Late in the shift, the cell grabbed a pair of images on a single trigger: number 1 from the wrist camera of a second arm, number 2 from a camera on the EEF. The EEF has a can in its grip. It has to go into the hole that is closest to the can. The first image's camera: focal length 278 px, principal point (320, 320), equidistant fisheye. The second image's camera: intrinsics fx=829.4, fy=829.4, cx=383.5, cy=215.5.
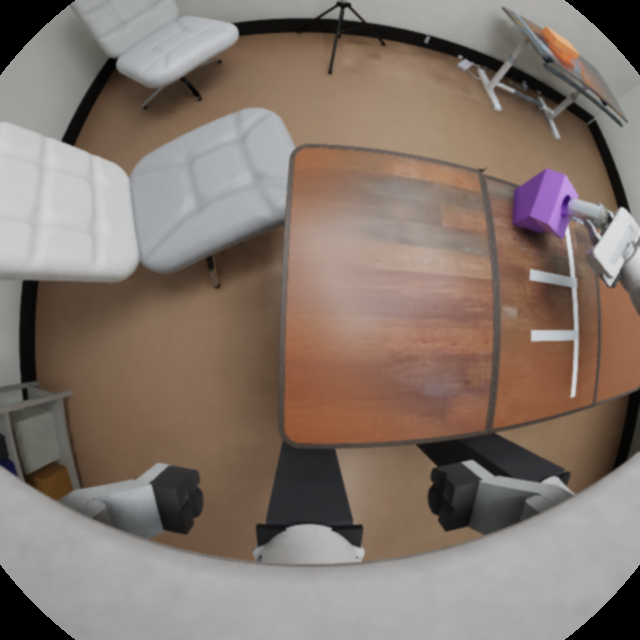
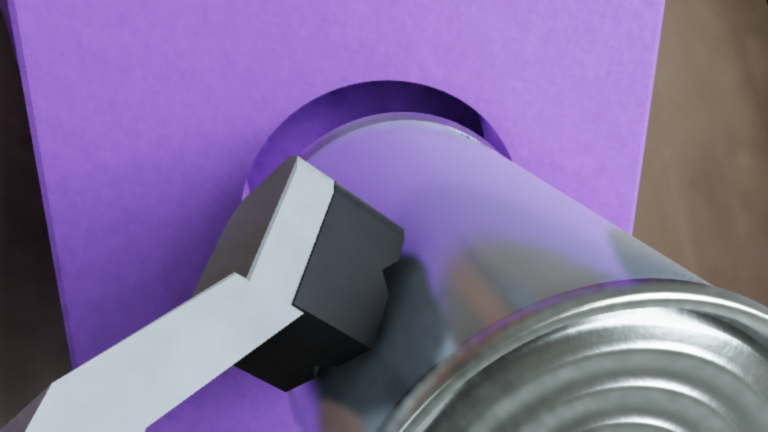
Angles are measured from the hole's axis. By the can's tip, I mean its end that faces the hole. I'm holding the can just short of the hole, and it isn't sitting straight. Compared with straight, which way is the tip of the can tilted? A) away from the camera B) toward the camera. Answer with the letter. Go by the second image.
A
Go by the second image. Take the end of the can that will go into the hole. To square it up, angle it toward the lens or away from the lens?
Toward the lens
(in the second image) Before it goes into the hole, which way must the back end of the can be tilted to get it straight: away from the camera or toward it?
The back end must be tilted 5° away from the camera.
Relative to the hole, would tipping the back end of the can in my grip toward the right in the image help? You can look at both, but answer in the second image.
No
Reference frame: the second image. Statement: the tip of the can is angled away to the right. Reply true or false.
false
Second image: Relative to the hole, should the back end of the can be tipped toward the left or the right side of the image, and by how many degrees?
Toward the left side, 7 degrees
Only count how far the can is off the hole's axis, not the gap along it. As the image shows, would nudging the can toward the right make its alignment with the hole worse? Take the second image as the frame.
Yes
